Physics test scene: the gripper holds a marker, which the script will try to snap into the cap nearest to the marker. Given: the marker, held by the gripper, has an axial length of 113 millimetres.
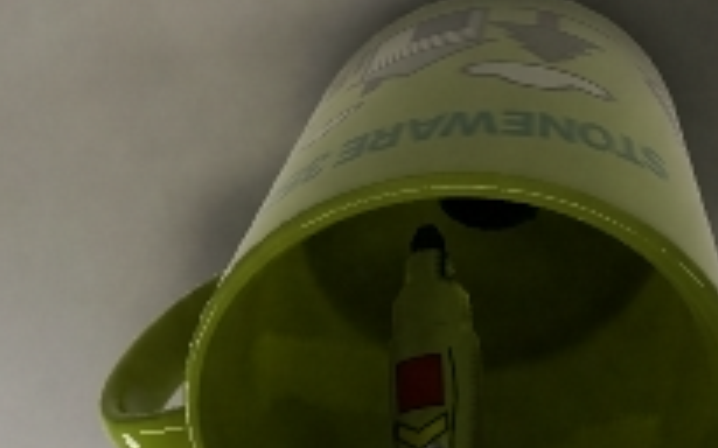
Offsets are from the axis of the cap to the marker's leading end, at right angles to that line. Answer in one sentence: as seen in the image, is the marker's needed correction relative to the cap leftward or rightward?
Its needed correction is rightward.
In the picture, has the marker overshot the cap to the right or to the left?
It has overshot to the left.
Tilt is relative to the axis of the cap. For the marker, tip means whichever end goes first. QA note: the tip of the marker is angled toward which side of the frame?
Left
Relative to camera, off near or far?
Far
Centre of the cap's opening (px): (485, 204)
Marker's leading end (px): (426, 226)
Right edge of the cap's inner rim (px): (525, 212)
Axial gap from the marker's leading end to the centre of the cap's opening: 5 mm
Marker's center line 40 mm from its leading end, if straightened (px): (378, 416)
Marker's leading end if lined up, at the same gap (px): (479, 227)
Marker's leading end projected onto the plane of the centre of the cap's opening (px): (432, 204)
